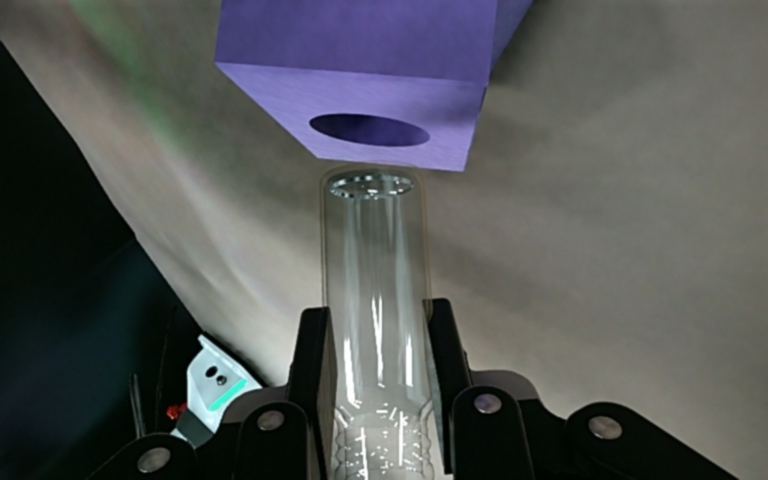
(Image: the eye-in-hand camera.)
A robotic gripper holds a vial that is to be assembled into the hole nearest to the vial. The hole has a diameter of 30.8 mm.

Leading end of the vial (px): (371, 172)
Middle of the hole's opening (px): (369, 131)
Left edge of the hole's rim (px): (309, 124)
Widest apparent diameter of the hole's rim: 122 px
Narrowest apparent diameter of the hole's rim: 30 px
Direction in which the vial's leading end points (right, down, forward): [-0.04, -0.99, 0.13]
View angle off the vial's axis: 74.9°
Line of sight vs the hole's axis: 76.2°
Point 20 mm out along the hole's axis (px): (360, 209)
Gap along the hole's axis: 10 mm
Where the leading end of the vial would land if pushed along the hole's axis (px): (376, 132)
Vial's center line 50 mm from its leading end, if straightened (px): (348, 370)
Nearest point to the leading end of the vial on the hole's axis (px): (365, 171)
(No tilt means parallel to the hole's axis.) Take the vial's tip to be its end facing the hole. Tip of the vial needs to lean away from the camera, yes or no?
No
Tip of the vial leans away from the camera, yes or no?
Yes
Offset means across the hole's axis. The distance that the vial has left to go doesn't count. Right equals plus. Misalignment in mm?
2 mm
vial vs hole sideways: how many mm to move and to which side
2 mm, left
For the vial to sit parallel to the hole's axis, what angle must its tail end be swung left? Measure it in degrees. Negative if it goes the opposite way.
8.7
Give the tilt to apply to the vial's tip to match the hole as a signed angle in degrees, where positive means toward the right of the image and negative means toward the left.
+8.7°
